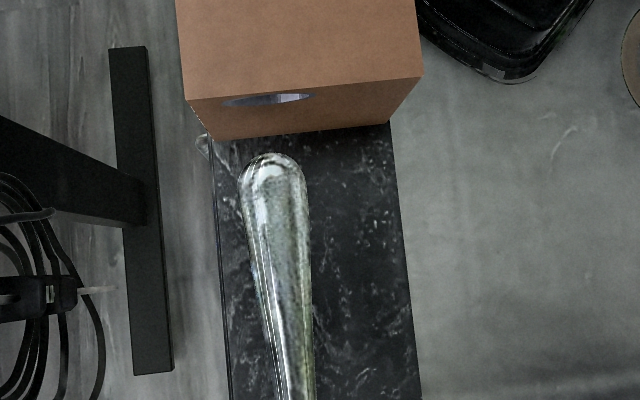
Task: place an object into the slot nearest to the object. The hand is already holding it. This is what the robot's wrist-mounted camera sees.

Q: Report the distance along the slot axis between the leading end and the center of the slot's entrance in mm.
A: 20.4 mm
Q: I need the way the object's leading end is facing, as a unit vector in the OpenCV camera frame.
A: [-0.12, -0.94, 0.33]
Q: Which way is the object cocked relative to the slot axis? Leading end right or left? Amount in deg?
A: Right, 1°
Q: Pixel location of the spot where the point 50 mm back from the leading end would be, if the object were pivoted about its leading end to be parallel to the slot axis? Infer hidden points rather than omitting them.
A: (286, 306)
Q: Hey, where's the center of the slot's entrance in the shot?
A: (269, 99)
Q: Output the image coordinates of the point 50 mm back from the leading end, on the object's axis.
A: (284, 305)
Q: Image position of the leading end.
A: (269, 154)
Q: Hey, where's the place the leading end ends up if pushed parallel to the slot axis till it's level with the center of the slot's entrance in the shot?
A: (262, 93)
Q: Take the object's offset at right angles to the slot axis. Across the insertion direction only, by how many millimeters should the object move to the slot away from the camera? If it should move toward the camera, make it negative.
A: +7.7 mm
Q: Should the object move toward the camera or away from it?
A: away
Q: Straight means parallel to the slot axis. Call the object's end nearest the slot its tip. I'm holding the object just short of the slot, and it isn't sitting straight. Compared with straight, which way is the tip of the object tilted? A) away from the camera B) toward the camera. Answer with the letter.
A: A
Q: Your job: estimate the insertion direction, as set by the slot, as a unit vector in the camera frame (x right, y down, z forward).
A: [-0.12, -0.99, 0.08]
